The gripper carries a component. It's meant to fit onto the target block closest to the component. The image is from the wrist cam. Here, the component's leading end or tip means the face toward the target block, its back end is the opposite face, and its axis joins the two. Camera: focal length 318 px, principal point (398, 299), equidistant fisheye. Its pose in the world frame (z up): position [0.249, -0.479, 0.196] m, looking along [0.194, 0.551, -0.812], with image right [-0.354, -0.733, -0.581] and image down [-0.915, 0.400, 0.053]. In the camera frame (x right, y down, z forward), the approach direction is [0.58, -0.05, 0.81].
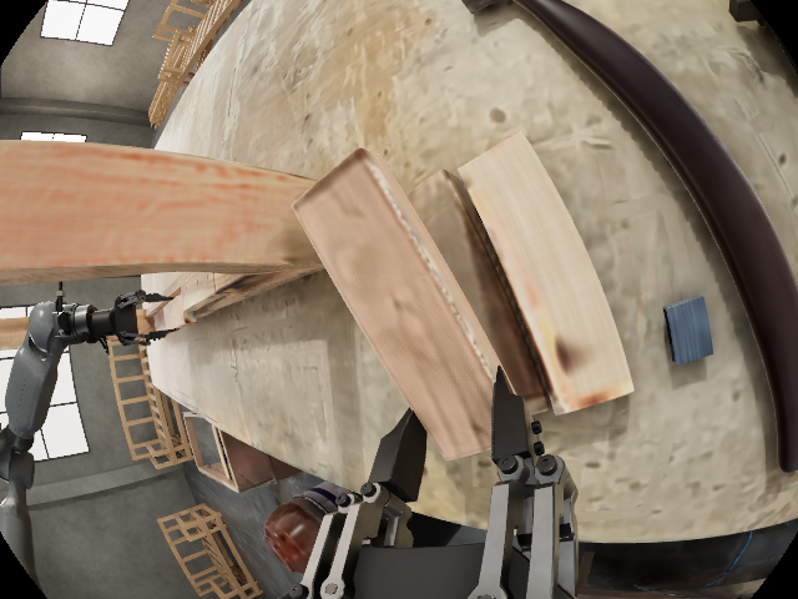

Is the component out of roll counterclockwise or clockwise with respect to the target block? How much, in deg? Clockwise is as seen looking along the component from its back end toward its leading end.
counterclockwise, 1°
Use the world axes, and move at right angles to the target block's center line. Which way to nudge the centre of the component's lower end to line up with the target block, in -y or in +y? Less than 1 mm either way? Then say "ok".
-y
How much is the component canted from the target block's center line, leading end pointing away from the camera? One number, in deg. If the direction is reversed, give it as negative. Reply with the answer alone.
13
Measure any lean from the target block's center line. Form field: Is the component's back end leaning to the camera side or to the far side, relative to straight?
The back end leans 13° to the camera side.
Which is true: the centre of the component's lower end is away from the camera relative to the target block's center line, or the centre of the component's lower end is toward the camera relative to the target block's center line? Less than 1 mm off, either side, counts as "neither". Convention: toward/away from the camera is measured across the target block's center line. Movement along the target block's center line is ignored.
away
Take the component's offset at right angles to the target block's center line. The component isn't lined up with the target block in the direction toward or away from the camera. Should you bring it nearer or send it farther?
Nearer
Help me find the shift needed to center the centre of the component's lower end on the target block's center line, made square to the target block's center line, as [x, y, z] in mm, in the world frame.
[0.2, -7.4, 0.0]
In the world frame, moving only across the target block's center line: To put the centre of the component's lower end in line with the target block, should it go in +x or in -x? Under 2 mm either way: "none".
none
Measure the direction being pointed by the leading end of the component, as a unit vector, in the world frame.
[0.29, 0.14, -0.95]
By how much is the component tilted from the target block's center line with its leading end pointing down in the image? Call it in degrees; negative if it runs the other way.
-14
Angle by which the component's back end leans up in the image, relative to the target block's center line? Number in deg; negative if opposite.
-14
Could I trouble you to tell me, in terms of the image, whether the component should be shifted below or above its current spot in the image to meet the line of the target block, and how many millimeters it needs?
Above, 2 mm
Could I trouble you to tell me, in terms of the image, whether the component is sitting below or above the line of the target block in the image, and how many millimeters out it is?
Below, 2 mm
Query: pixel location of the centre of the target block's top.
(461, 298)
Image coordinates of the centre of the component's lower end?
(421, 308)
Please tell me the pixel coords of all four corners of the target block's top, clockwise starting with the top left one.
(384, 209), (443, 166), (549, 411), (472, 431)
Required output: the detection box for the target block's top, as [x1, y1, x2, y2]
[384, 166, 549, 431]
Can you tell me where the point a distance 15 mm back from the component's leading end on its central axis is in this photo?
(412, 317)
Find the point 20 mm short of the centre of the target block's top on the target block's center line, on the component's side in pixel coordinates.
(446, 300)
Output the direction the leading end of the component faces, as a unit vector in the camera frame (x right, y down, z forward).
[0.34, -0.26, 0.90]
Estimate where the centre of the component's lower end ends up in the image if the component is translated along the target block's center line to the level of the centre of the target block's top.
(451, 304)
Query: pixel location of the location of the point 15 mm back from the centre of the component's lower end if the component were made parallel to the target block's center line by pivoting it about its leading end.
(405, 310)
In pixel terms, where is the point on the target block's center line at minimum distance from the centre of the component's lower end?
(432, 302)
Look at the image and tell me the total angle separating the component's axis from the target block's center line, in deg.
19°
